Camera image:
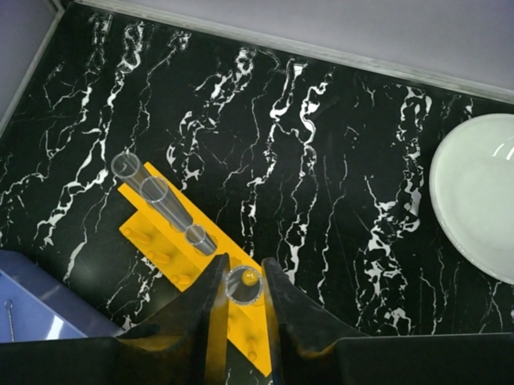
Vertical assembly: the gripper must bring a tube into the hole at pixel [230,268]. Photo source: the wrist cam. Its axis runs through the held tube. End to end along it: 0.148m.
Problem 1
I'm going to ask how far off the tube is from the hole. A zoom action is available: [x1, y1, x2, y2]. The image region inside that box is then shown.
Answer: [170, 210, 290, 330]
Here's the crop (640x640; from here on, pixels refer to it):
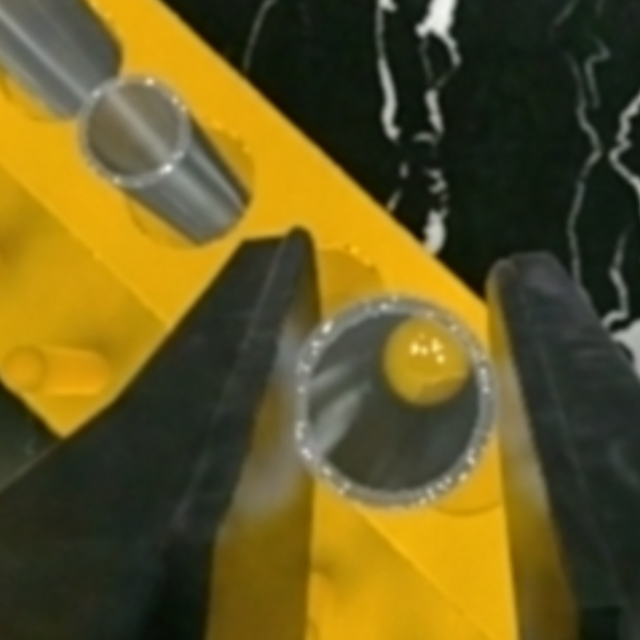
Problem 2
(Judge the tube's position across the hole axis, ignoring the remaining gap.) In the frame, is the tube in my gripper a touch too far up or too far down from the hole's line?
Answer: down
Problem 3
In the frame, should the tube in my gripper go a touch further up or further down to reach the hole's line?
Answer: up
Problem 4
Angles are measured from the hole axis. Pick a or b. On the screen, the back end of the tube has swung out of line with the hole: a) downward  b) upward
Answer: a
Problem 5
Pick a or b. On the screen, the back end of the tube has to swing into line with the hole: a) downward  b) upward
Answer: b
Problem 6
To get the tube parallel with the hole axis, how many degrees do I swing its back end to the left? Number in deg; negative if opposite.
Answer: -2
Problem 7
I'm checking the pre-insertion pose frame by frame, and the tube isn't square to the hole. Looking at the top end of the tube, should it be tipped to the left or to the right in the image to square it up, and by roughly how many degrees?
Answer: To the right, about 2°
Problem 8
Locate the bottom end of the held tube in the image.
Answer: (428, 359)
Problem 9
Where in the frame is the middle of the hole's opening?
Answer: (323, 310)
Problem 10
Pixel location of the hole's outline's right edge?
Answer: (389, 310)
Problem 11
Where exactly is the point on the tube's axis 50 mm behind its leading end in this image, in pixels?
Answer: (421, 367)
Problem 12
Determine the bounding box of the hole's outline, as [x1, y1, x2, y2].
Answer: [258, 244, 389, 378]
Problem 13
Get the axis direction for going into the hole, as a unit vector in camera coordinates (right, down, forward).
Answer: [-0.03, 0.27, 0.96]
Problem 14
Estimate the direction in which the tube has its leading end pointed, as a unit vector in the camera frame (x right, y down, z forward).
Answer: [0.00, 0.23, 0.97]
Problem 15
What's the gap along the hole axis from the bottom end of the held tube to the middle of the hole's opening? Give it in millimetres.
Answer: Hard to tell from nearly end-on: roughly 8 to 40 mm. A look from the side would help.
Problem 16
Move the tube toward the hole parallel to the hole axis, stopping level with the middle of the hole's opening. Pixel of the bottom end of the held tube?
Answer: (426, 361)
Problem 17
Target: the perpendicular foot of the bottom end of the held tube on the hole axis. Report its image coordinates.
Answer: (317, 304)
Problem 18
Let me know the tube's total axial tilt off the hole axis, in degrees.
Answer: 3°
